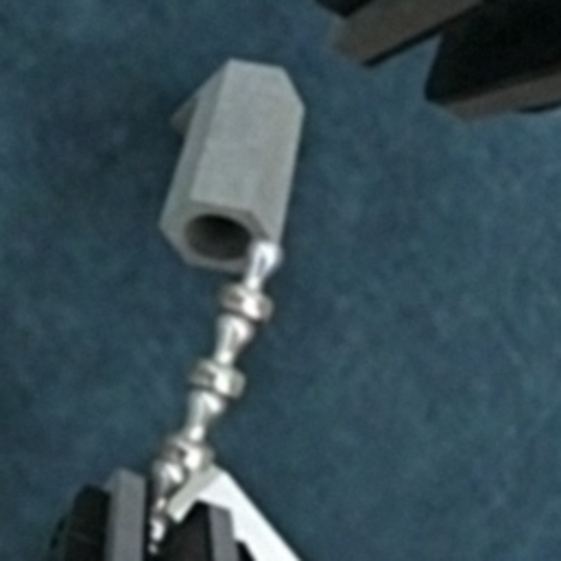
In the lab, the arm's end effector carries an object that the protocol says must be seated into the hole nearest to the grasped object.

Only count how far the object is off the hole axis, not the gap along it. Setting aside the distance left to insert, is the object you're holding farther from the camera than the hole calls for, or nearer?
Nearer
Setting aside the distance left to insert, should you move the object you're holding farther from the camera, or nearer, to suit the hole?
Farther
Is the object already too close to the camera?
Yes
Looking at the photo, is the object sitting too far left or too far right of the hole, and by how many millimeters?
Too far right, 10.4 mm
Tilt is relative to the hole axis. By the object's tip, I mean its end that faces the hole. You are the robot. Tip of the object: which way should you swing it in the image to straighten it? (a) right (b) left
b
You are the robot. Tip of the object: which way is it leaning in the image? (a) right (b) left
a
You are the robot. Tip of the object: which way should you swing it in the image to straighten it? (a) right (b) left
b
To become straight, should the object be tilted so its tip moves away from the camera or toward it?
It should be tilted so its tip moves away from the camera.
